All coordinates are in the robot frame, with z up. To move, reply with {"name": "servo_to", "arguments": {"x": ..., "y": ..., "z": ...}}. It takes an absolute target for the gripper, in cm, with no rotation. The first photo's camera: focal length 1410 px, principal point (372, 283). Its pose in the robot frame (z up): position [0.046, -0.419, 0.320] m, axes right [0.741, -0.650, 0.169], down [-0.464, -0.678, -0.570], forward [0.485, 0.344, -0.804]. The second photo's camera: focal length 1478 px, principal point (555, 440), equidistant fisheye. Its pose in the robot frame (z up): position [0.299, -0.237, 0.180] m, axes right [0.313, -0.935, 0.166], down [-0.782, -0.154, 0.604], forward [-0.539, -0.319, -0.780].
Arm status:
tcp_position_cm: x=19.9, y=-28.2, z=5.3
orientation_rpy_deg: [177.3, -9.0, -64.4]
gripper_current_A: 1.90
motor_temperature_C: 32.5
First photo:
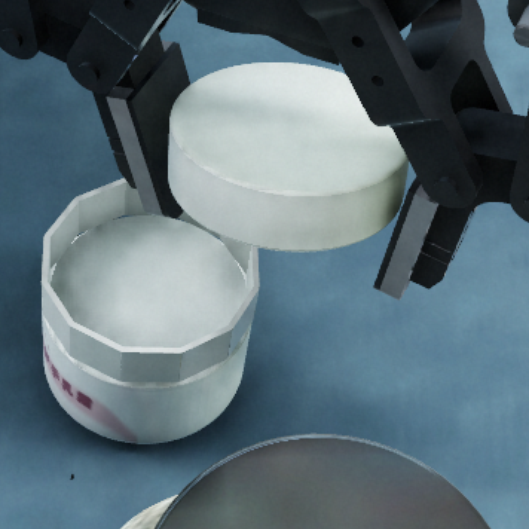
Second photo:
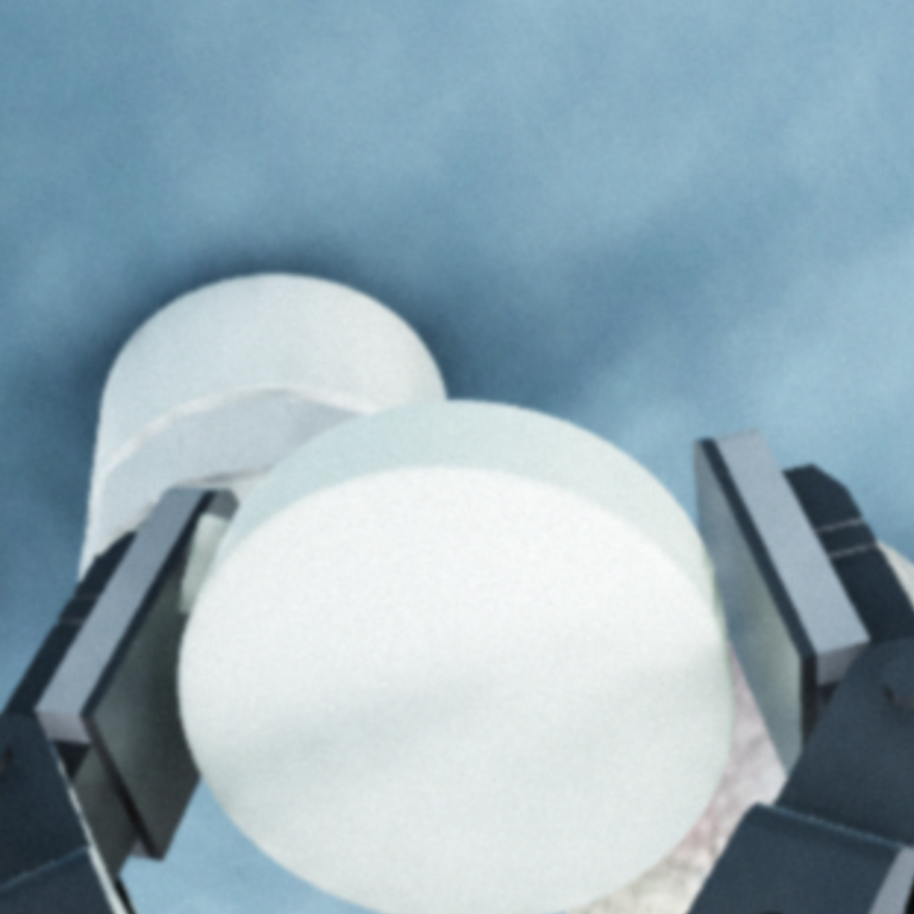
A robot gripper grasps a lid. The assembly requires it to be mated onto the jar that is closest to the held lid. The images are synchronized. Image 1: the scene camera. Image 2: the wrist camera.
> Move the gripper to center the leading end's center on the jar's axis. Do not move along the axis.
{"name": "servo_to", "arguments": {"x": 17.2, "y": -26.9, "z": 5.3}}
